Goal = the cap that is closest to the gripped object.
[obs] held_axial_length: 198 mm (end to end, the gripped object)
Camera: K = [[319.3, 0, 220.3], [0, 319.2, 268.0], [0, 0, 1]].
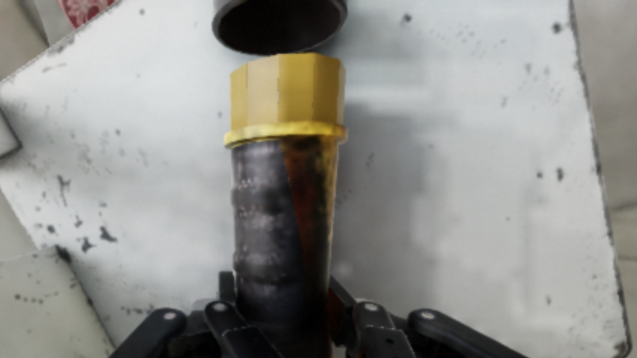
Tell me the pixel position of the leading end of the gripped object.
(285, 77)

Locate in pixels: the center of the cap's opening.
(277, 29)

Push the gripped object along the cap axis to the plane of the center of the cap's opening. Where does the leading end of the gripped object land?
(286, 27)

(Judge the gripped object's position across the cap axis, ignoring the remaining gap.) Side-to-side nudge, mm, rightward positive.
-3.6 mm

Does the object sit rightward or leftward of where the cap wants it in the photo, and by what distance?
Rightward, 3.6 mm

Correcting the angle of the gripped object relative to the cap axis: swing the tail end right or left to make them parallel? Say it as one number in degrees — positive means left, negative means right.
1

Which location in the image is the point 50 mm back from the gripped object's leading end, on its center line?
(282, 203)

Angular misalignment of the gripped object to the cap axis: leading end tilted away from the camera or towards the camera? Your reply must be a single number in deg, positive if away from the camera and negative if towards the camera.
0

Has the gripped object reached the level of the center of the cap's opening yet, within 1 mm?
No

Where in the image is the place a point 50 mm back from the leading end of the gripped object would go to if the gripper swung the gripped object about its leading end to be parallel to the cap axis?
(281, 203)

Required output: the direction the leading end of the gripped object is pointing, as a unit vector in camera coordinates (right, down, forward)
[-0.03, -0.97, -0.23]

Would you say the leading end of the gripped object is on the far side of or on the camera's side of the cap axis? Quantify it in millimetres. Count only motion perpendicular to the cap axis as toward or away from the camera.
Camera's side, 1.0 mm

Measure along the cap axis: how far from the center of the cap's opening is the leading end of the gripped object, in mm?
17.6 mm
